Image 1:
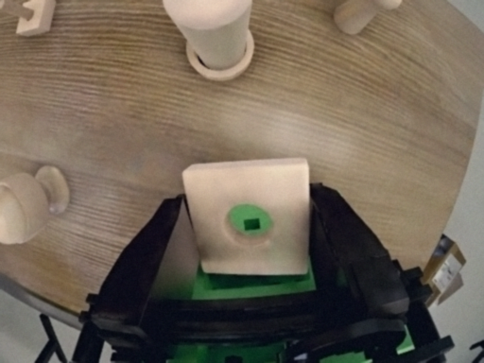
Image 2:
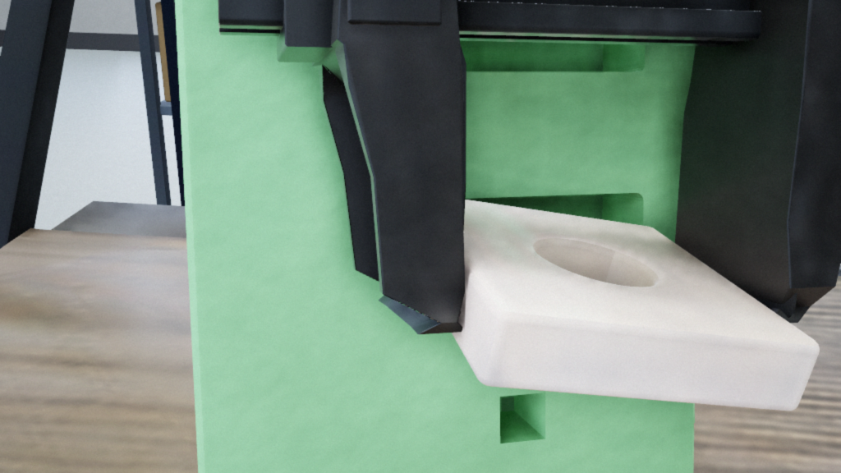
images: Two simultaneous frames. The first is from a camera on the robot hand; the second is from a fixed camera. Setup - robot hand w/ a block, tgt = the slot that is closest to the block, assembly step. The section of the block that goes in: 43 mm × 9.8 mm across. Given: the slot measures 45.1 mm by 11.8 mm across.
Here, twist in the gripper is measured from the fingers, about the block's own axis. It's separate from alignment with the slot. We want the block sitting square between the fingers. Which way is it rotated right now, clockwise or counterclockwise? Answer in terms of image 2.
Right now it's rotated clockwise, by 9.6°.
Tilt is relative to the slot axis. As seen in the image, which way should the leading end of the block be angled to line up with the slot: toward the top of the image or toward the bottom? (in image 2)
bottom
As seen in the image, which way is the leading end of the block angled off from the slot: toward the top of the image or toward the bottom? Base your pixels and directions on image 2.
top
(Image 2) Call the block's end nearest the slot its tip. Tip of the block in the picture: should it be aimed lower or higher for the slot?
lower
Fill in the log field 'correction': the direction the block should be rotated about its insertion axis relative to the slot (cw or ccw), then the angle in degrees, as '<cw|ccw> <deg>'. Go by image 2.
ccw 10.3
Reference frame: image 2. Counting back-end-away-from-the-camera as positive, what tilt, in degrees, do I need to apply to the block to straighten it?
-4.3 degrees
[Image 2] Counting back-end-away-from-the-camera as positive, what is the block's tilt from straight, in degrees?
4.3 degrees
